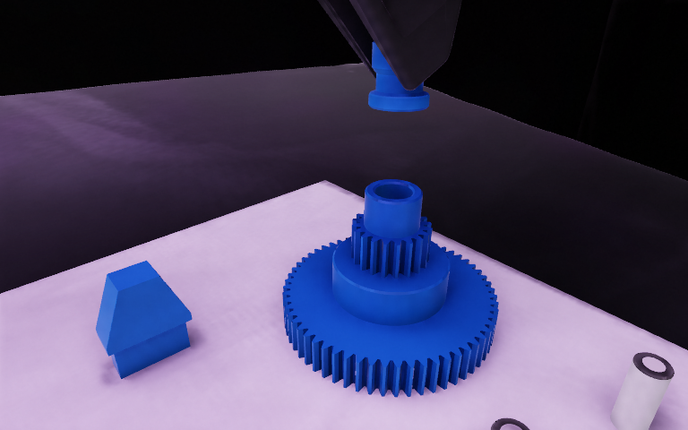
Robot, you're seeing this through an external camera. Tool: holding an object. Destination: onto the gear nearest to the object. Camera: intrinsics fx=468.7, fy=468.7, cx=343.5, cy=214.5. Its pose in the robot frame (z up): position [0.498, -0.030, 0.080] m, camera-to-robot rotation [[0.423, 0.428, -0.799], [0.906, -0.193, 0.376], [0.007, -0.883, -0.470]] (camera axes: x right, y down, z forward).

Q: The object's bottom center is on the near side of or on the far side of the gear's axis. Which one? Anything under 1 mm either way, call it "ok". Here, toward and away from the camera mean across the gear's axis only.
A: ok

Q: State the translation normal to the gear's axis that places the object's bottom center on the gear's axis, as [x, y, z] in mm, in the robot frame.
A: [0.0, 0.2, 0.0]

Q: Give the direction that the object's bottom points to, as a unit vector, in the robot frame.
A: [0.09, -0.04, -1.00]

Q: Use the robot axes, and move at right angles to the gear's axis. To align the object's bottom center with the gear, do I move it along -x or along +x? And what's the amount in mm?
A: 0 mm

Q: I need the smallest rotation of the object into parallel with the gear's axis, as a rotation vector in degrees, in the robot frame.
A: [2, 5, 0]

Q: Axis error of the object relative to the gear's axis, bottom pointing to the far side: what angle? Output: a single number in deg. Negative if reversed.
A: -5

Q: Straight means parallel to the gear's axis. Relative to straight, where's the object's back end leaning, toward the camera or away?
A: It's leaning away from the camera.

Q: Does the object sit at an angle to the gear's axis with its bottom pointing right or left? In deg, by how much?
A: Right, 1°
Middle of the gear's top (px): x=393, y=190
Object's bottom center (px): x=398, y=106
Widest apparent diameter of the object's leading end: 60 px
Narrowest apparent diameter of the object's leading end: 10 px
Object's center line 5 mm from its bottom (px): x=399, y=85
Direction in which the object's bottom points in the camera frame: [-0.01, 0.92, 0.38]
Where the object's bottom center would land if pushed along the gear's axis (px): x=393, y=190
